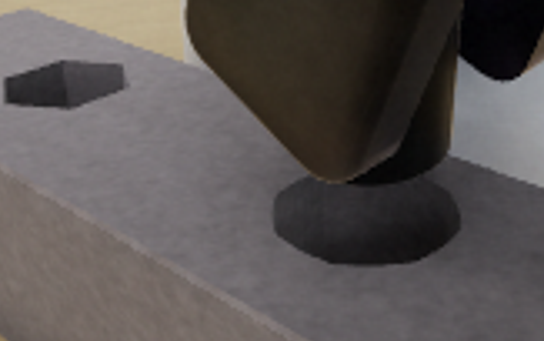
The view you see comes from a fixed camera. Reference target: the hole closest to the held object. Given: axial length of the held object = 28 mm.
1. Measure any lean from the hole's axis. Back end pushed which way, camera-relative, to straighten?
Away from the camera.

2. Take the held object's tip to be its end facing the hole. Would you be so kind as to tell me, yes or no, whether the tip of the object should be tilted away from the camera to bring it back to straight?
No

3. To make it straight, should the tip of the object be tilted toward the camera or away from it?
The tip should be tilted 5.7° toward the camera.

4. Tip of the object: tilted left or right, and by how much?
Right by 3.9°

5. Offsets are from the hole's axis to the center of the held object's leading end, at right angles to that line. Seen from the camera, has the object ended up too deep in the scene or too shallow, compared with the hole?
Too deep

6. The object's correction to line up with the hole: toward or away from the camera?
Toward

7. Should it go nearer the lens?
Yes
